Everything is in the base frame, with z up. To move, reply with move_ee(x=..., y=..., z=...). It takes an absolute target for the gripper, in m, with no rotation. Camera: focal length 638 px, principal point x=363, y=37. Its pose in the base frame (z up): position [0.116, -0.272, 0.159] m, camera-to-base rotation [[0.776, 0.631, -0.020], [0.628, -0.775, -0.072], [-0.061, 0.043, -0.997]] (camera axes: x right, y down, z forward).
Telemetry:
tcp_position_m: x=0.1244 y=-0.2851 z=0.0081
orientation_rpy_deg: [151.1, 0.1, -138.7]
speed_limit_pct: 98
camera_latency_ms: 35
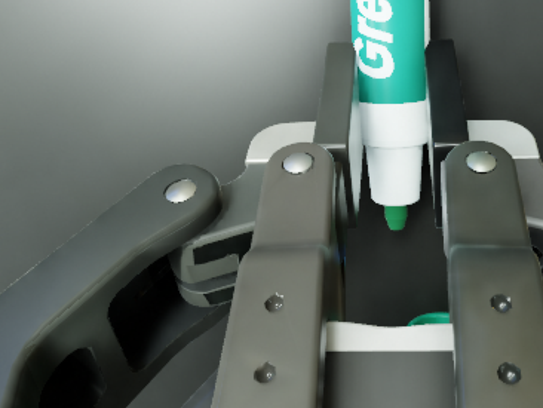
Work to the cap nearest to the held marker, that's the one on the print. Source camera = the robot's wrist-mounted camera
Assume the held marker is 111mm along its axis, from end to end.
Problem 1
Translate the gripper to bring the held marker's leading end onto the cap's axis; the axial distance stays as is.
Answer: move_ee(x=0.1312, y=-0.2790, z=0.0056)
